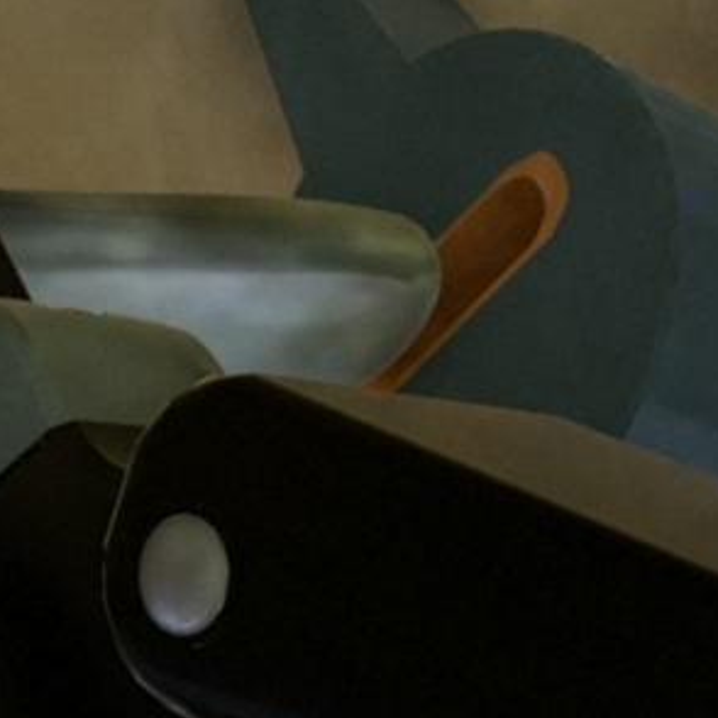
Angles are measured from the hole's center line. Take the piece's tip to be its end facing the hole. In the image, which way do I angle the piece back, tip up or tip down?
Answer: Tip down

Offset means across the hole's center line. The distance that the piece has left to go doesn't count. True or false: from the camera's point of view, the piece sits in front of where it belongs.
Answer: True

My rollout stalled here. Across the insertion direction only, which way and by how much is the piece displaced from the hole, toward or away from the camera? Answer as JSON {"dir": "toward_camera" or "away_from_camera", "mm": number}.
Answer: {"dir": "toward_camera", "mm": 9.9}

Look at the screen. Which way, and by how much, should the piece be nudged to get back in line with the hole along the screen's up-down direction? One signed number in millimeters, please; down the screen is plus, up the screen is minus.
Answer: -5.8 mm

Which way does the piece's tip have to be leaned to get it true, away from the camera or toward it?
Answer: Toward
